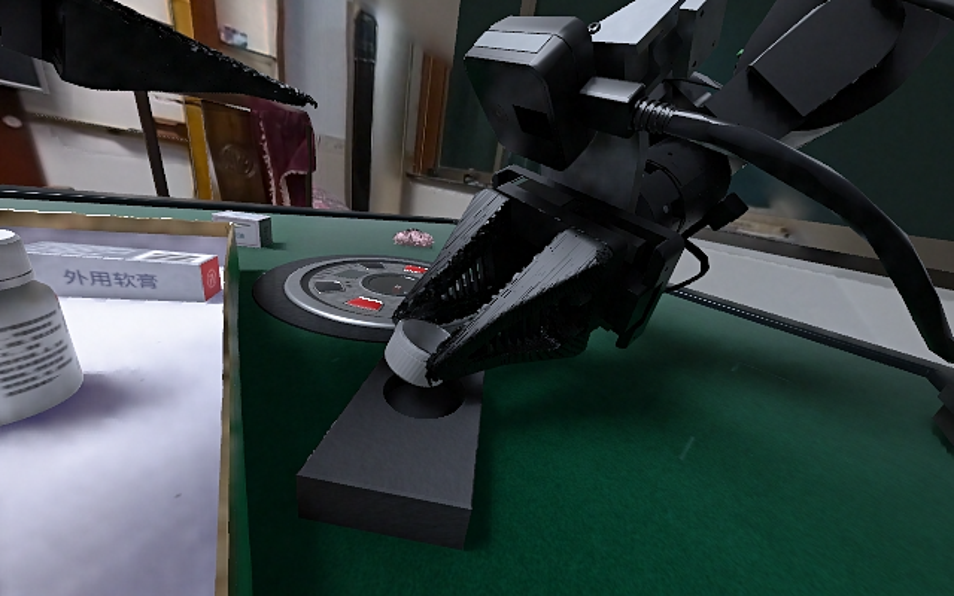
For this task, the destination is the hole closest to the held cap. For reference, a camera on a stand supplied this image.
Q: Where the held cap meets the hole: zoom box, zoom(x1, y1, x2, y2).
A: zoom(300, 290, 490, 480)
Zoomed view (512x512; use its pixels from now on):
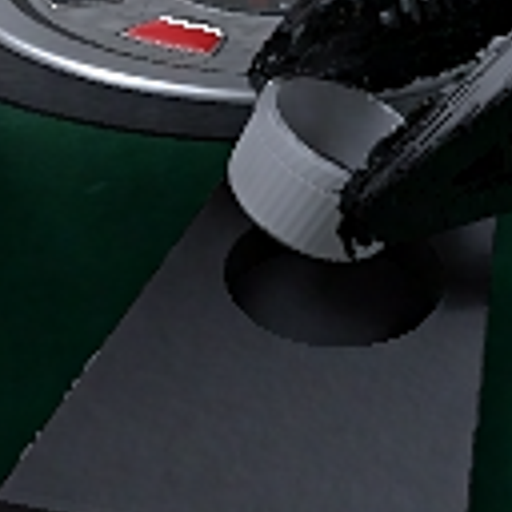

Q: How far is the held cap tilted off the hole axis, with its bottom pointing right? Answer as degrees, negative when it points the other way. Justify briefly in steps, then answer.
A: Bottom at (309, 199)
10 mm back along its center line: (336, 153)
If it were straight, that would be at (315, 147)
The difference has a component of 21.6 px right
At about 6.07 px/mm, that's 21.6 / 6.07 = 3.6 mm
Its tail end leans asin(3.6 / 10) = 21° that way, so its bottom points left
Final answer: -21

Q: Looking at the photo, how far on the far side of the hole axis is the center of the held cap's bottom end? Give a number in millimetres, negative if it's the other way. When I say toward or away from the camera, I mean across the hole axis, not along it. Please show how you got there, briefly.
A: Bottom at (309, 199), hole at (337, 268)
Gap along the axis ≈ 7.5 mm
Pushed straight in, it lands at (305, 236)
Its miss has a component of 29.5 px to the far side
Scale that way ≈ 3.7 px/mm
Offset = 29.5 / 3.7 = 8.0 mm
Final answer: 8.0
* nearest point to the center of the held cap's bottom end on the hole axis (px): (342, 229)
